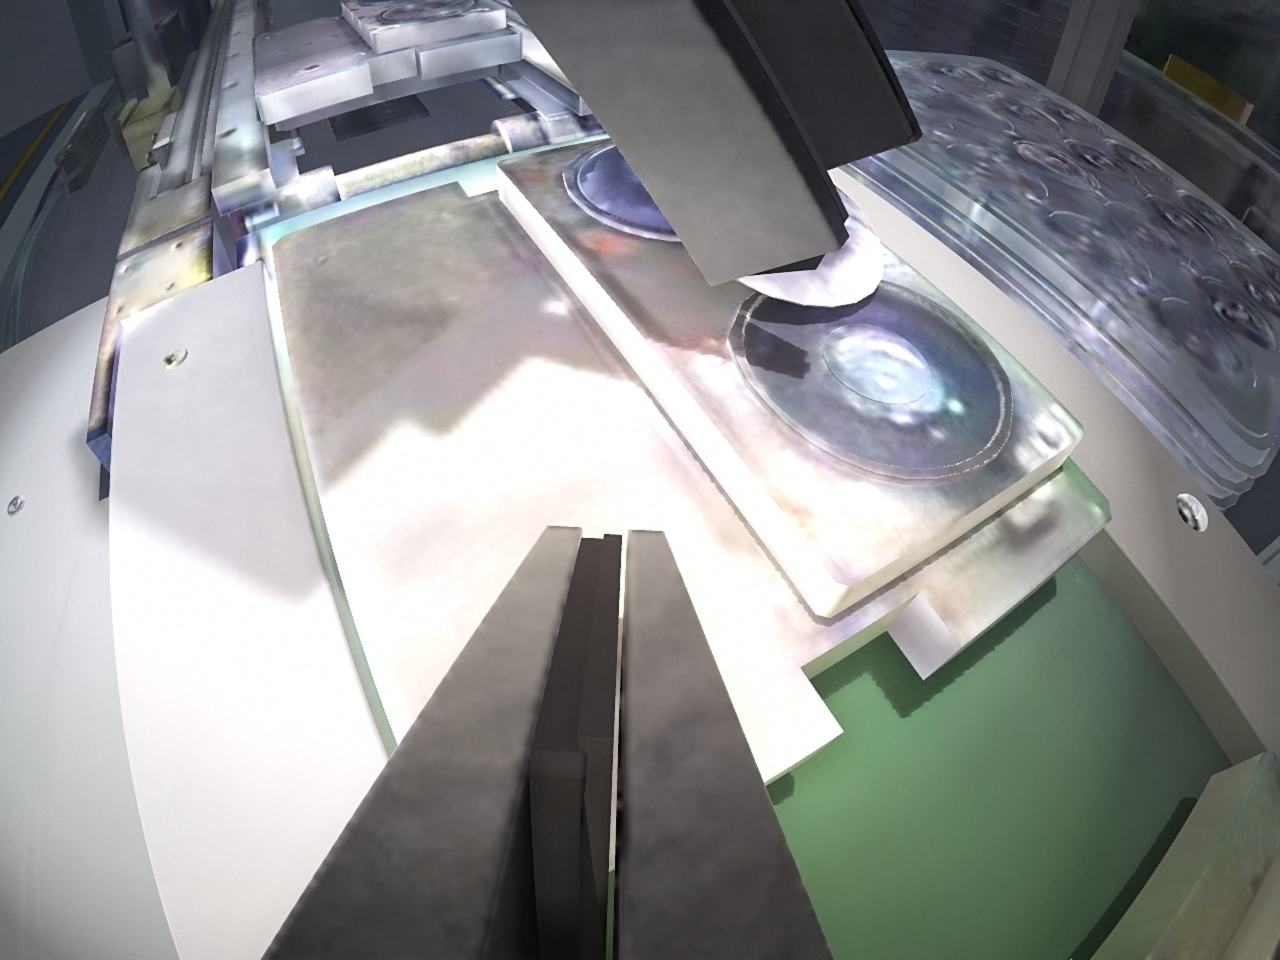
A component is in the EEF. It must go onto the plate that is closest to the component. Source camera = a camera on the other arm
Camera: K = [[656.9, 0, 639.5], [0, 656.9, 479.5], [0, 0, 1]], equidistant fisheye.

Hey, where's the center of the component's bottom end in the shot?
(778, 217)
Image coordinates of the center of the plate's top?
(759, 256)
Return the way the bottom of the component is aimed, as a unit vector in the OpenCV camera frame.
[-0.23, 0.44, 0.87]
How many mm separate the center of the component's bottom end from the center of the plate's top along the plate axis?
7.7 mm
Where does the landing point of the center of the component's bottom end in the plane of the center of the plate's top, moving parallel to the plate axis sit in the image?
(771, 250)
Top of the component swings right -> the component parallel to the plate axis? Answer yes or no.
no
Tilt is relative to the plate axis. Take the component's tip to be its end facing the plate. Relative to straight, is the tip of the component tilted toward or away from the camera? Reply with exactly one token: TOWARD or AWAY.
AWAY
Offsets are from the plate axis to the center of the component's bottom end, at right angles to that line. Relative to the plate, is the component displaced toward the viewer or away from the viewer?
Away from the viewer
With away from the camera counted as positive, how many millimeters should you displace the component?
-3.1 mm
